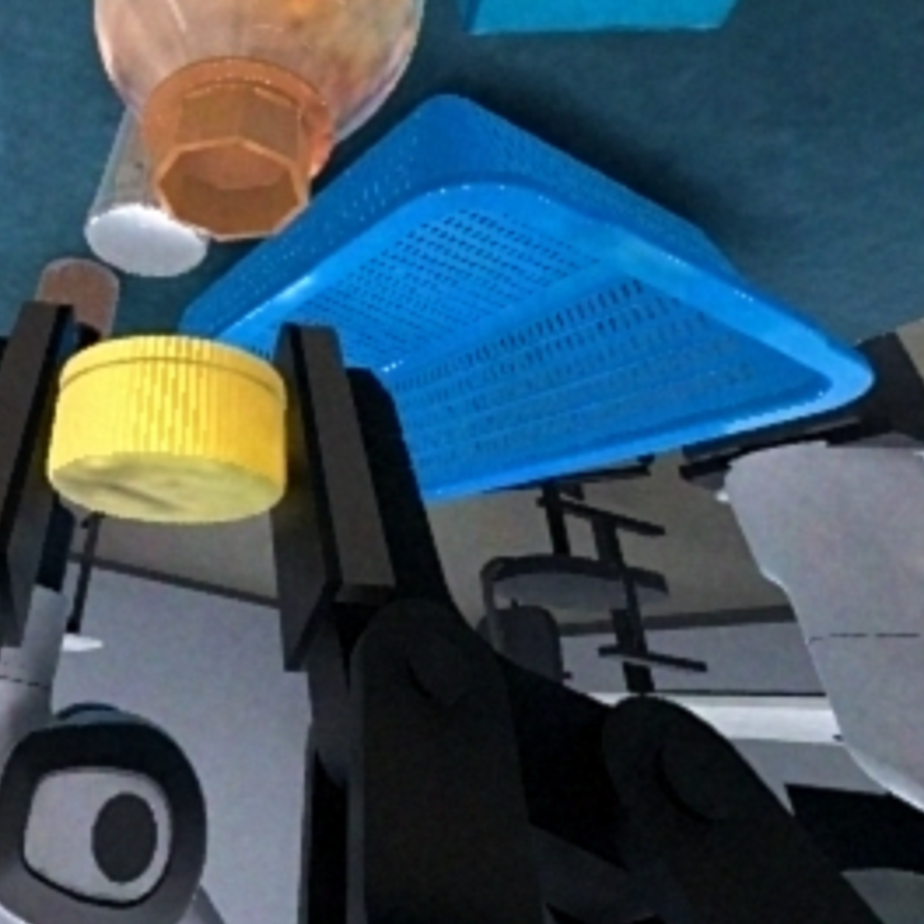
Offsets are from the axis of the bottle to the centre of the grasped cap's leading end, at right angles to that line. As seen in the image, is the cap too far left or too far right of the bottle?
Too far left

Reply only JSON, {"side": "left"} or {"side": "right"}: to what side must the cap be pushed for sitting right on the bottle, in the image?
{"side": "right"}

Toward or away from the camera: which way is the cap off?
Away from the camera

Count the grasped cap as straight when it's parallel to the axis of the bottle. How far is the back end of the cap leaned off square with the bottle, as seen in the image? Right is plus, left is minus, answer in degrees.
5°

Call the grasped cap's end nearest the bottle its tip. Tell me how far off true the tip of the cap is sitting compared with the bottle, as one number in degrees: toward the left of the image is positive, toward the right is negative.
5°

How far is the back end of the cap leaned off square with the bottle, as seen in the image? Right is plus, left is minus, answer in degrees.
5°
